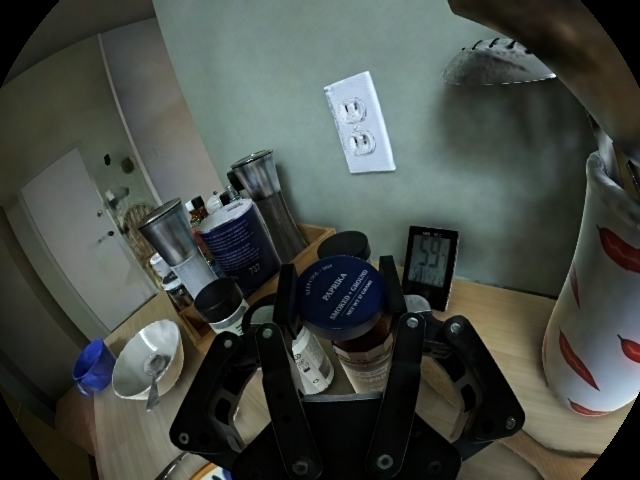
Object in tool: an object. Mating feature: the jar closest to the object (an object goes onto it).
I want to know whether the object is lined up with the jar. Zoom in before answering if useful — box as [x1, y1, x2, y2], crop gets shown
[280, 220, 450, 390]
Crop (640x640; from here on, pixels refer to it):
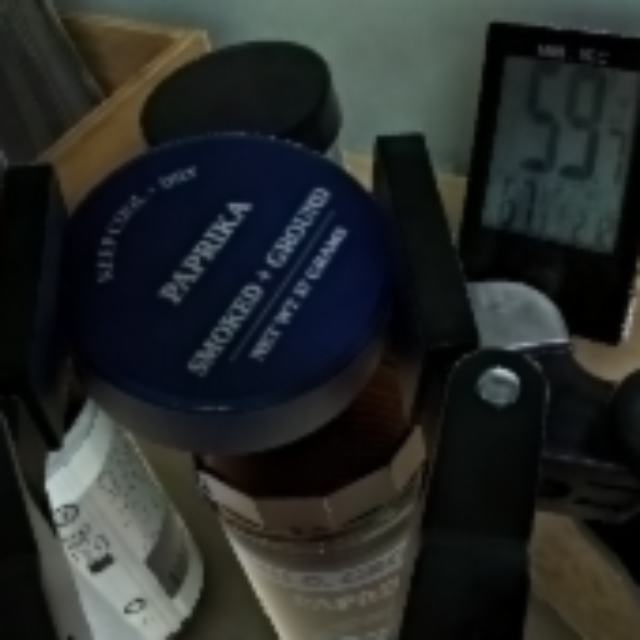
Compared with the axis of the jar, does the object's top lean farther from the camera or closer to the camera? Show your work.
If it were straight, the object would be seen about 46° from end-on
It's seen about 33° from end-on
Its top leans 46 - 33 = 13° closer to the camera, so its lower end points farther from the camera
So: Closer
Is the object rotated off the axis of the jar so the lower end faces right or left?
Left
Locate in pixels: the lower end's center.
(225, 307)
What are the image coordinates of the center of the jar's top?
(303, 391)
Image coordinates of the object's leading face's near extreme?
(268, 450)
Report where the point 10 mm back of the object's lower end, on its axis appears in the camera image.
(222, 269)
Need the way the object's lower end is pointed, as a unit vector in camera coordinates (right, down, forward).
[0.12, 0.74, 0.66]
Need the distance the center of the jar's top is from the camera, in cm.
15.9 cm
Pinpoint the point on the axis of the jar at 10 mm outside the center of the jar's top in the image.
(290, 354)
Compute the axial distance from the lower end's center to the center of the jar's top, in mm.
24.3
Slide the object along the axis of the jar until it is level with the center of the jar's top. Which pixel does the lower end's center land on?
(262, 401)
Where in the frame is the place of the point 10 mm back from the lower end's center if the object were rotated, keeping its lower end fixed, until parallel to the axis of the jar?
(208, 261)
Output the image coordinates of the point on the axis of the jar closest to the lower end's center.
(270, 295)
